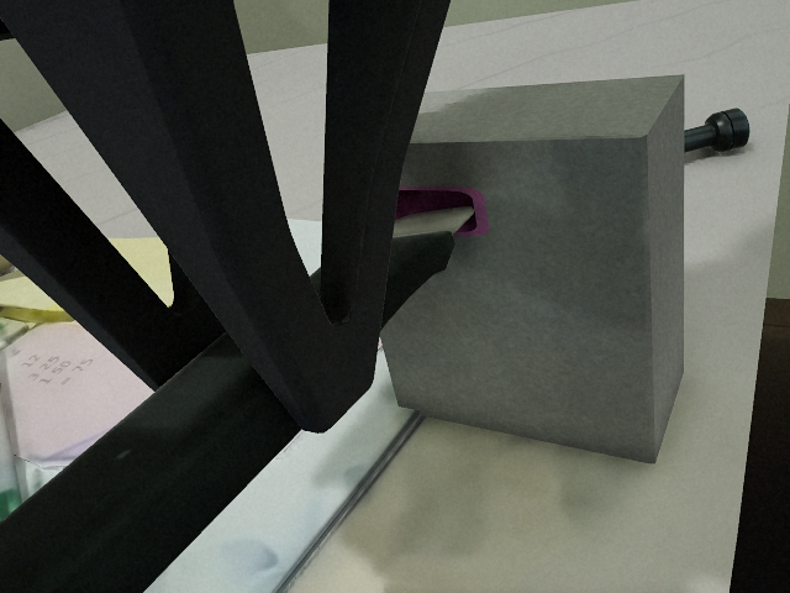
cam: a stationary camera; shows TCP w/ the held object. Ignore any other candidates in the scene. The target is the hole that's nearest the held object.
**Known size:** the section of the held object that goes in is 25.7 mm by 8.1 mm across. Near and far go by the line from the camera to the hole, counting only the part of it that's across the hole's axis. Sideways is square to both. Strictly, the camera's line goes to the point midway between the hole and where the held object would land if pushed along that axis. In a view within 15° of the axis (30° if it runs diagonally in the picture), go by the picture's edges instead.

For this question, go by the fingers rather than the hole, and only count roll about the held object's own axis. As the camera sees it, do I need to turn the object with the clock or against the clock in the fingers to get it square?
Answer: with
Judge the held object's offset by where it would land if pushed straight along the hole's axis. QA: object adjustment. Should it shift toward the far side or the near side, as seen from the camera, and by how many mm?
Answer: Far side, 6 mm
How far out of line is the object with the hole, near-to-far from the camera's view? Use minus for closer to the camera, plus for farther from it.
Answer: -6 mm
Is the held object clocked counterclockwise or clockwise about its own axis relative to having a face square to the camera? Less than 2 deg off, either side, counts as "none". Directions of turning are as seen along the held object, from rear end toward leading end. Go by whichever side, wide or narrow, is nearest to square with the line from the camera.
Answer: clockwise
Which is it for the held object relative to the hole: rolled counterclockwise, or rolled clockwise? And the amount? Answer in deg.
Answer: 10 deg counterclockwise
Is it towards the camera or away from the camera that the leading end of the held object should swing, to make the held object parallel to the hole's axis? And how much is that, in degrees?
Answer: 1 deg towards
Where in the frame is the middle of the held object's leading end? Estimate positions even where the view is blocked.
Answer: [438, 211]
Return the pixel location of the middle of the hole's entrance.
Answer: [419, 210]
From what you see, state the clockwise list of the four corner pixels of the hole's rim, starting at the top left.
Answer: [364, 189], [471, 191], [478, 233], [373, 227]
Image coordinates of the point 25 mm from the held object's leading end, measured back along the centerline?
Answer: [381, 264]
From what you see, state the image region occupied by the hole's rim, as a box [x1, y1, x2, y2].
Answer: [364, 189, 478, 233]
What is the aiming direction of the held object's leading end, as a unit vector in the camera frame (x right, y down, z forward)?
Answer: [0.49, -0.50, 0.71]
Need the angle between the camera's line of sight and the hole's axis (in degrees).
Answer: 39
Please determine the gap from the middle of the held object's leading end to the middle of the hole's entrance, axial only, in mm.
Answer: 2
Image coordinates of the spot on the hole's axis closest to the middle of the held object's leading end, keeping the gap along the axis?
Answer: [414, 215]
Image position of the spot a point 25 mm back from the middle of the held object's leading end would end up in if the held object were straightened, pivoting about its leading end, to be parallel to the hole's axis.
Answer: [382, 267]
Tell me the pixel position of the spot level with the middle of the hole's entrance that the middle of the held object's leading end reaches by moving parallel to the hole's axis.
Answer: [443, 206]
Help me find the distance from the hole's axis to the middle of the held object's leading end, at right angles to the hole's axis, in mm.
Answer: 6
